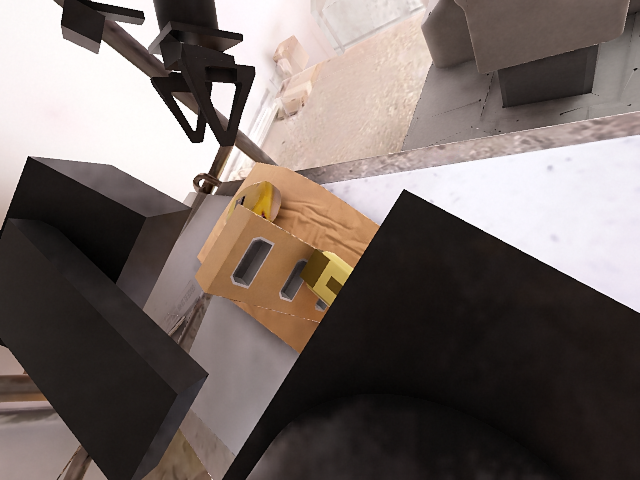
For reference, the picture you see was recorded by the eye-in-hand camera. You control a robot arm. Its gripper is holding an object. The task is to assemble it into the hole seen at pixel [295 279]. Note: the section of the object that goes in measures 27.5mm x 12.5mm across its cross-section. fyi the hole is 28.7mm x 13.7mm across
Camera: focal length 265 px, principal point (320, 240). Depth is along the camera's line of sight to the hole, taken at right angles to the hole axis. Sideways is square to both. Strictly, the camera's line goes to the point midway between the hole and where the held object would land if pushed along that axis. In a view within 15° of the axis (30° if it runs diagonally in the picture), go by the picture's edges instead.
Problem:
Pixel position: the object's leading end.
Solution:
(313, 263)
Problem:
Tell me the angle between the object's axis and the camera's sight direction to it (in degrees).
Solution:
55°
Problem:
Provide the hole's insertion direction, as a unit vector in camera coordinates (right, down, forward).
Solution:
[-0.62, -0.34, 0.71]
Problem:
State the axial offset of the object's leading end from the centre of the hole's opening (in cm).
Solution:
0.43 cm
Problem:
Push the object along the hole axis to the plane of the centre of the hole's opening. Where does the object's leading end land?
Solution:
(309, 261)
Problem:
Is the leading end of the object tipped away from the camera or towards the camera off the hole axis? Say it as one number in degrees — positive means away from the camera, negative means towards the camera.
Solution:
-9
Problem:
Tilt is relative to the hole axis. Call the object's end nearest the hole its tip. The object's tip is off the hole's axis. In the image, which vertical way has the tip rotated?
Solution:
Up
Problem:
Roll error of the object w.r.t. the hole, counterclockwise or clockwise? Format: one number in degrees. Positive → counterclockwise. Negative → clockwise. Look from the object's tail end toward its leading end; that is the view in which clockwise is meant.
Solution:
7
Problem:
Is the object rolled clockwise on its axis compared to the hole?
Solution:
No
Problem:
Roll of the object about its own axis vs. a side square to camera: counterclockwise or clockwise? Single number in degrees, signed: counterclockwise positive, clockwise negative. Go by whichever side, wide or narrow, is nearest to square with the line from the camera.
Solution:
17
